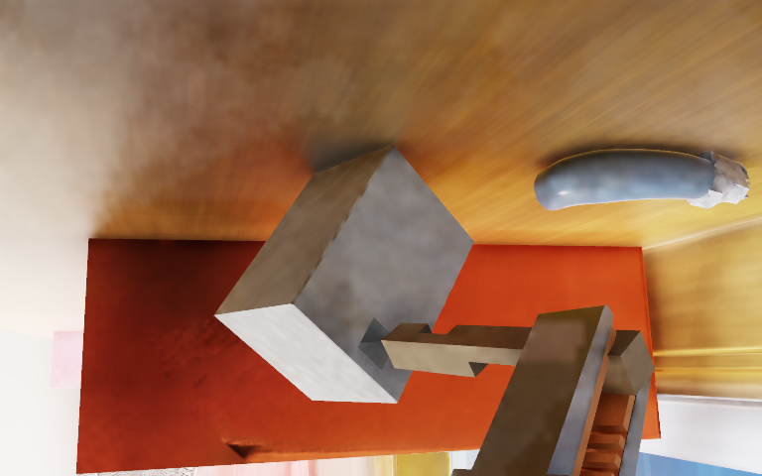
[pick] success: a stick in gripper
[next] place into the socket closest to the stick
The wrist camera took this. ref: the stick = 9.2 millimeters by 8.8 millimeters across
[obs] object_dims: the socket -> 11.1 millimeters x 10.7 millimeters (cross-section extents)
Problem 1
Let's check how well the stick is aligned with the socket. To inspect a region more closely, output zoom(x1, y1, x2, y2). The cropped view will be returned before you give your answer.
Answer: zoom(350, 276, 550, 476)
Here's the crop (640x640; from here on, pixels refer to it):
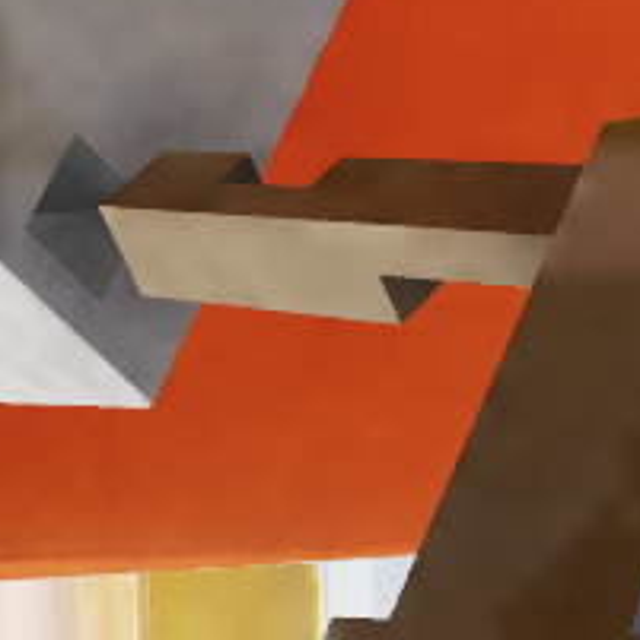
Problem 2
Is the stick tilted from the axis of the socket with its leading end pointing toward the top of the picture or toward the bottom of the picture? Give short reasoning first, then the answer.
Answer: Leading end at [153, 222]
30 mm back along its center line: [405, 240]
If it were straight, that would be at [419, 207]
The difference has a component of 32.4 px toward the bottom of the picture
At about 13.14 px/mm, that's 32.4 / 13.14 = 2.5 mm
Its tail end leans asin(2.5 / 30) = 5° that way, so its leading end points toward the top of the picture
Answer: Up
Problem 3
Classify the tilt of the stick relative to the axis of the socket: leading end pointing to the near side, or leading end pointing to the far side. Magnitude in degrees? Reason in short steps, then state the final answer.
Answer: If it were straight, the stick would be seen about 43° from end-on
It's seen about 40° from end-on
Its tail end leans 43 - 40 = 3° to the near side, so its leading end points to the far side
Answer: 3 degrees to the far side
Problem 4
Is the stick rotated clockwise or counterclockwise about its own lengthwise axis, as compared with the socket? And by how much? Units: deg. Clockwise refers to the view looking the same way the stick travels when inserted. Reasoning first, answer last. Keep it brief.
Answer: Across its leading end, its midline runs from [132, 178] to [174, 266]
Matched to the socket, that would run from [121, 190] to [184, 253]
So it's rolled about 20° clockwise
Answer: 20 degrees clockwise
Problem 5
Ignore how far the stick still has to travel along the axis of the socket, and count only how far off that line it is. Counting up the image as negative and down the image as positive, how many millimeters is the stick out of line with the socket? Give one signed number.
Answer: +0.8 mm
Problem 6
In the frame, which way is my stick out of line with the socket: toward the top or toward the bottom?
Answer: bottom
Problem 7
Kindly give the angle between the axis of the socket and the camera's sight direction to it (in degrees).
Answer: 42
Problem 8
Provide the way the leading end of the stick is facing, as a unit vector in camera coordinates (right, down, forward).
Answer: [-0.62, 0.08, 0.78]
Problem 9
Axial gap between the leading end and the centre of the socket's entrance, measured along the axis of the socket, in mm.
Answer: 8.7 mm
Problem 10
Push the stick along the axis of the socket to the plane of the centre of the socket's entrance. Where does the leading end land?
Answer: [87, 226]
